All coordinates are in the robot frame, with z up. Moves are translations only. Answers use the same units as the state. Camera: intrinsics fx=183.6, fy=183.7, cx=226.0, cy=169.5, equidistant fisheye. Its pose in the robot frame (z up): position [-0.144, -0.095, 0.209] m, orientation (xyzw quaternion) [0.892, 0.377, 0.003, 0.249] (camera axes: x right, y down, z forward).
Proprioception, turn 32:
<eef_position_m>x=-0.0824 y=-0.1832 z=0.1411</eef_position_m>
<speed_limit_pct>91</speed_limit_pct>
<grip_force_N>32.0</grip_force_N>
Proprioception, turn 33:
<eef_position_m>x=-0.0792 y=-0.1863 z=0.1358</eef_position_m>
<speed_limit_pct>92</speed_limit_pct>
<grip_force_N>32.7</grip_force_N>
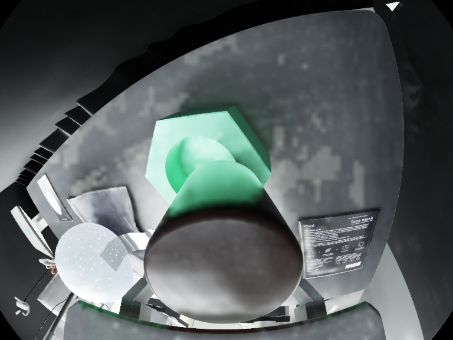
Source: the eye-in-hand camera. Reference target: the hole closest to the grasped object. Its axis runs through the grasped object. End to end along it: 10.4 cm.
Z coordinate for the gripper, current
0.1358 m
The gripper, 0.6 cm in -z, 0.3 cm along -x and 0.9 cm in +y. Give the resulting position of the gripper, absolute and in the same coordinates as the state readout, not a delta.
x=-0.0822 y=-0.1773 z=0.1298
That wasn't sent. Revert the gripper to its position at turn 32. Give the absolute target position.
x=-0.0824 y=-0.1832 z=0.1411
